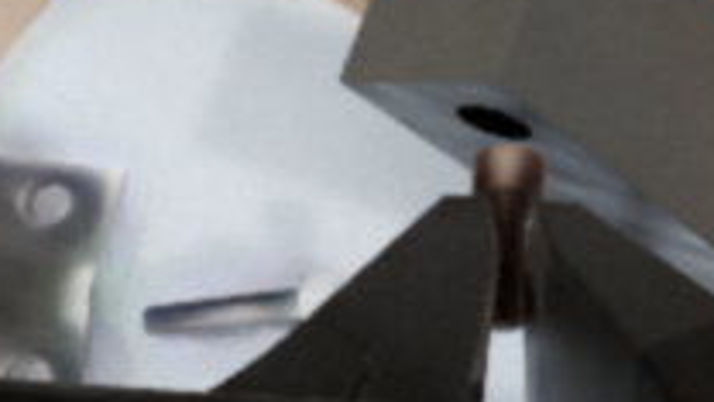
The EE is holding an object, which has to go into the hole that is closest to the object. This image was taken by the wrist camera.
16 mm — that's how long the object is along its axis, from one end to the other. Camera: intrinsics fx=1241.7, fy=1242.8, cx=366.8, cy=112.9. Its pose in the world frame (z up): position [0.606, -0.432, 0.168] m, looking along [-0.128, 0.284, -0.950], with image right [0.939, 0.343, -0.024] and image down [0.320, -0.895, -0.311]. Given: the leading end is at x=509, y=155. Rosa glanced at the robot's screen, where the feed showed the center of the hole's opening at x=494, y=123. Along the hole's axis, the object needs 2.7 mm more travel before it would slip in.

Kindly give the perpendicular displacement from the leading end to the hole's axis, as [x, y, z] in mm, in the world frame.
[-2.4, 0.0, -0.4]

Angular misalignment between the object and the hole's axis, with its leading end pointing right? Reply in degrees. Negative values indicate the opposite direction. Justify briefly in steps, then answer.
Leading end at x=509, y=155
10 mm back along its center line: x=504, y=258
If it were straight, that would be at x=475, y=255
The difference has a component of 28.3 px right
At about 11.12 px/mm, that's 28.3 / 11.12 = 2.5 mm
Its rear end leans asin(2.5 / 10) = 14° that way, so its leading end points left
Final answer: -14

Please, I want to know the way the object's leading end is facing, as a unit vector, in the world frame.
[-0.26, 0.96, -0.09]

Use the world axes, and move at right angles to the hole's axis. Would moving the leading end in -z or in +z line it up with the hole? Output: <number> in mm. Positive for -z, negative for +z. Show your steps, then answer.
Move right ≈ -2.4 mm, along [1.00, 0.00, -0.02]
Move away from the camera ≈ 0.4 mm, along [-0.02, 0.00, -1.00]
z: -2.4 × -0.02 + 0.4 × -1.0 = -0.4 mm
Final answer: 0.4

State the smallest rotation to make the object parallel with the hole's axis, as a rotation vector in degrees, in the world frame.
[5, 0, -15]
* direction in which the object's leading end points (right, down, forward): [0.09, -0.91, 0.40]
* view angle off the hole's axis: 72°
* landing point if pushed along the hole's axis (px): x=518, y=130
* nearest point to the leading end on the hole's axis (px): x=485, y=148
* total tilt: 16°
